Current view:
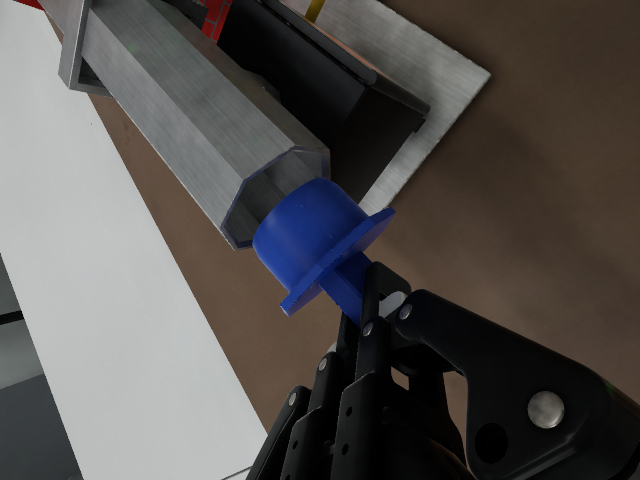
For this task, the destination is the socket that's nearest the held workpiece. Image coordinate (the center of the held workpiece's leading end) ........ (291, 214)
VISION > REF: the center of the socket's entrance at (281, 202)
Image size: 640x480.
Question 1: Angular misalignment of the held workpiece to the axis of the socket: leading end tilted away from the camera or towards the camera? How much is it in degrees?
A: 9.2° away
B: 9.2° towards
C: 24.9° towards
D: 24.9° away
B
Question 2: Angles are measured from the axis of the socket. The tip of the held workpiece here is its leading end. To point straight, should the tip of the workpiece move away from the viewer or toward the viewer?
away
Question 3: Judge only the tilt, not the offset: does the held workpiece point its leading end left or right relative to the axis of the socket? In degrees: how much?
left, 0.7°
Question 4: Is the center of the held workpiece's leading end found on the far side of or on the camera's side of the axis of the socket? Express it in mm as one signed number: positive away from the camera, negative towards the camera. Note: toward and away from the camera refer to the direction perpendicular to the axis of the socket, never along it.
6.0
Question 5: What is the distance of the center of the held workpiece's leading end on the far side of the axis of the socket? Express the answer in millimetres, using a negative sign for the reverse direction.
6.0
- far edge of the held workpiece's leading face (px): (300, 223)
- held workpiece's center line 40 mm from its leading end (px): (351, 278)
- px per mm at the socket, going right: 2.2
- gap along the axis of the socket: 4.8 mm
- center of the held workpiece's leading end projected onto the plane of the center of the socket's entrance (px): (285, 207)
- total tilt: 9.2°
